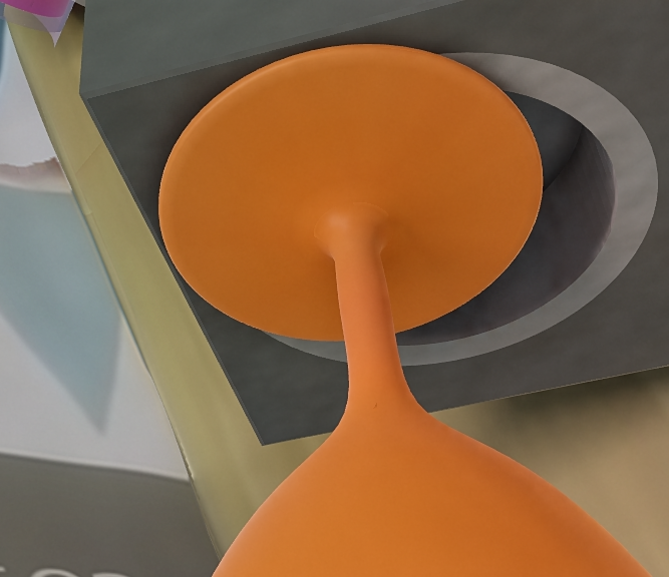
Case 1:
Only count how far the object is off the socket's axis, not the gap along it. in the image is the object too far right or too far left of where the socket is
too far left
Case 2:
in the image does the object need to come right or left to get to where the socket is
right
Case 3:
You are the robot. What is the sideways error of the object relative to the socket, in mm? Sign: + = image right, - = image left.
-15.0 mm
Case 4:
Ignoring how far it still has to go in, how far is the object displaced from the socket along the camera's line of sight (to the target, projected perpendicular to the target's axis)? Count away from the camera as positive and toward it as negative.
-15.8 mm
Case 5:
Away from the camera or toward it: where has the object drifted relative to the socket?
Toward it
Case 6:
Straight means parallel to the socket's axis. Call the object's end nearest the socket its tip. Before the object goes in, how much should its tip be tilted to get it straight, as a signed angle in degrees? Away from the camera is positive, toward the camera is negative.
-5°
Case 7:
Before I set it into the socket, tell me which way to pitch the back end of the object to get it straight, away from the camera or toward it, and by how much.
Away from the camera by 5°
